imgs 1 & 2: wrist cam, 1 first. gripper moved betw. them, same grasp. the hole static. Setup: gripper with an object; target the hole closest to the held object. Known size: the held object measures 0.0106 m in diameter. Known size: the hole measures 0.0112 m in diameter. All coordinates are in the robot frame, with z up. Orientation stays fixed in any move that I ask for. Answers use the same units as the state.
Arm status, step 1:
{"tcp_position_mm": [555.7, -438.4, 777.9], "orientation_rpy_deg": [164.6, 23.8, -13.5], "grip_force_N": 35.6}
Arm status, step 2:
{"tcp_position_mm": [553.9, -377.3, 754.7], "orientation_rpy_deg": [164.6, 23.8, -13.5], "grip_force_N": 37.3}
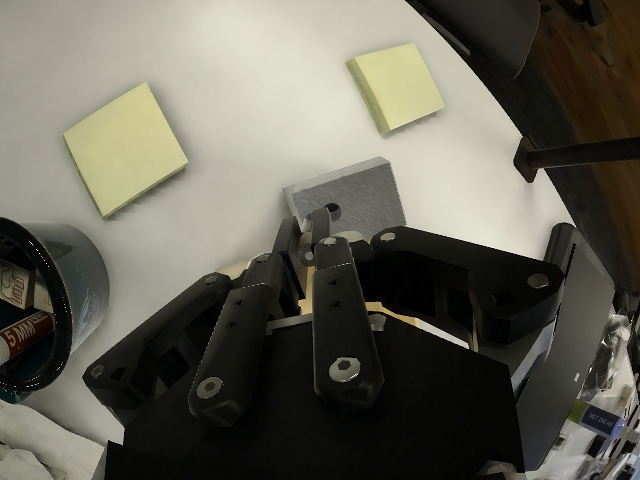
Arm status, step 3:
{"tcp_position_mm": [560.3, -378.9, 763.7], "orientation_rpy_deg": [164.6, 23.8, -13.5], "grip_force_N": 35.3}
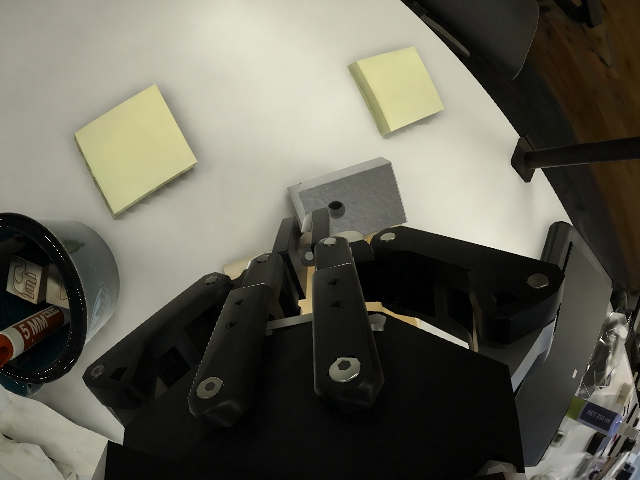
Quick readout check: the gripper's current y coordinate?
-378.9
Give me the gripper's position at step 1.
[555.7, -438.4, 777.9]
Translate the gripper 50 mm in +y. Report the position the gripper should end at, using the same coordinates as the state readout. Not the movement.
[560.3, -328.9, 763.7]
